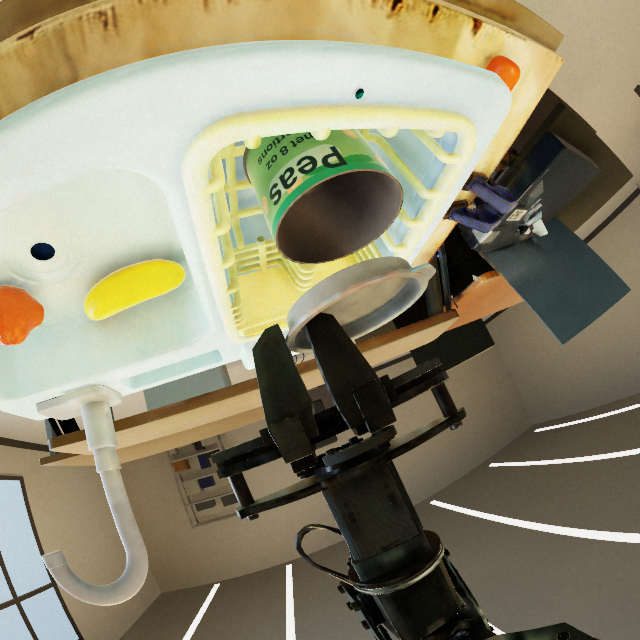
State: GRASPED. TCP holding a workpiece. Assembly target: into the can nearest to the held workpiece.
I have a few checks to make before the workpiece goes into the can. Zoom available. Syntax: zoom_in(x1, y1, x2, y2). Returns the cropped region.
zoom_in(200, 90, 460, 350)
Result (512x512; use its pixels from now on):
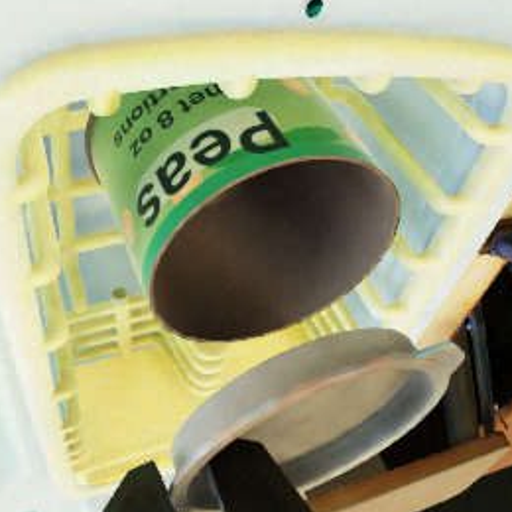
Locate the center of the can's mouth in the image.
[279, 260]
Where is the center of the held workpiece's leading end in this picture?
[295, 408]
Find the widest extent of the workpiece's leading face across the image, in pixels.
268 px
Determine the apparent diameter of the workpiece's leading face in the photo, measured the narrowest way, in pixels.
96 px
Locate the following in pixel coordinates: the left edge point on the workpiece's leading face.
[179, 468]
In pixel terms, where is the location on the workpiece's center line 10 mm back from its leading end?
[314, 447]
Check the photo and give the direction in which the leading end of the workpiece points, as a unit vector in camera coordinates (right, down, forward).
[-0.39, -0.86, 0.33]
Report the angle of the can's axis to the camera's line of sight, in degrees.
56.1°
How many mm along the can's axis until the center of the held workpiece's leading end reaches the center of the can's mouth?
32.2 mm
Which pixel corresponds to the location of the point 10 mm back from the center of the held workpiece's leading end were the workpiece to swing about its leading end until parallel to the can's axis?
[313, 447]
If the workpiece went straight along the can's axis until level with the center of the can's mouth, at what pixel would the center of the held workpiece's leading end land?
[240, 296]
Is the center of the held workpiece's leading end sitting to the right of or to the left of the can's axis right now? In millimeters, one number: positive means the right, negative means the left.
-12.2
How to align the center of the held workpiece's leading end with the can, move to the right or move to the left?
right
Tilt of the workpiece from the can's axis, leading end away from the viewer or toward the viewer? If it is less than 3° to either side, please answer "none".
none
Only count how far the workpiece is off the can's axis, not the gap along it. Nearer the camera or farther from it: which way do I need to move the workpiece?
Nearer the camera.
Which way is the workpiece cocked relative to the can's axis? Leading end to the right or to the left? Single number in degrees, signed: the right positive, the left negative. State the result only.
-1.0
